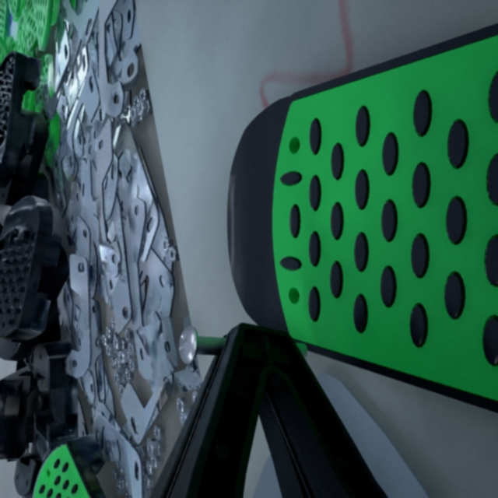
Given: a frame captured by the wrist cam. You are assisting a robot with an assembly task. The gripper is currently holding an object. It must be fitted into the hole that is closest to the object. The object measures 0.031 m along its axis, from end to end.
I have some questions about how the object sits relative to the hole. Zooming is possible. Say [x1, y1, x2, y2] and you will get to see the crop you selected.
[160, 220, 400, 460]
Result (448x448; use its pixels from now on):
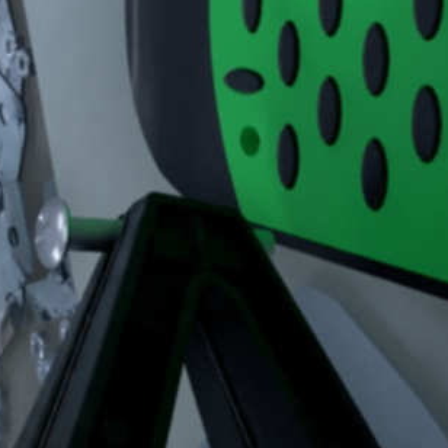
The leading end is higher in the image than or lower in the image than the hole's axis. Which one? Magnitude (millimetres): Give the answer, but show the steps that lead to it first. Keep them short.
Leading end at [266, 245], hole at [249, 141]
Gap along the axis ≈ 4.5 mm
Pushed straight in, it lands at [292, 240]
Its miss has a component of 104.4 px toward the bottom of the picture
Scale that way ≈ 7.5 px/mm
Offset = 104.4 / 7.5 = 13.9 mm
Answer: 13.9 mm lower
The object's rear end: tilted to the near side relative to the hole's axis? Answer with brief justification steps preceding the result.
If it were straight, the object would be seen about 51° from end-on
It's seen about 55° from end-on
Its rear end leans 55 - 51 = 4° to the far side, so its leading end points to the near side
Answer: No
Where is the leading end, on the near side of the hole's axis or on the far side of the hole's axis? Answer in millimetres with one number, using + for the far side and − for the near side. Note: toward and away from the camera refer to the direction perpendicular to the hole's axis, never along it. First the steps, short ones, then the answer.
Leading end at [266, 245], hole at [249, 141]
Gap along the axis ≈ 4.5 mm
Pushed straight in, it lands at [292, 240]
Its miss has a component of 26.3 px to the near side
Scale that way ≈ 4.76 px/mm
Offset = 26.3 / 4.76 = 5.5 mm
Answer: -5.5
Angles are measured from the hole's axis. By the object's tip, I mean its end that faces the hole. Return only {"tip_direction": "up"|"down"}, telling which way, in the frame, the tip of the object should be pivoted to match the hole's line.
{"tip_direction": "up"}
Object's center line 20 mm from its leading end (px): [128, 237]
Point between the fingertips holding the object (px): [169, 233]
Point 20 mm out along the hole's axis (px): [127, 154]
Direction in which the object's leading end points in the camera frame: [0.87, 0.15, 0.47]
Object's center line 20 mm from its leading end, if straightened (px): [134, 271]
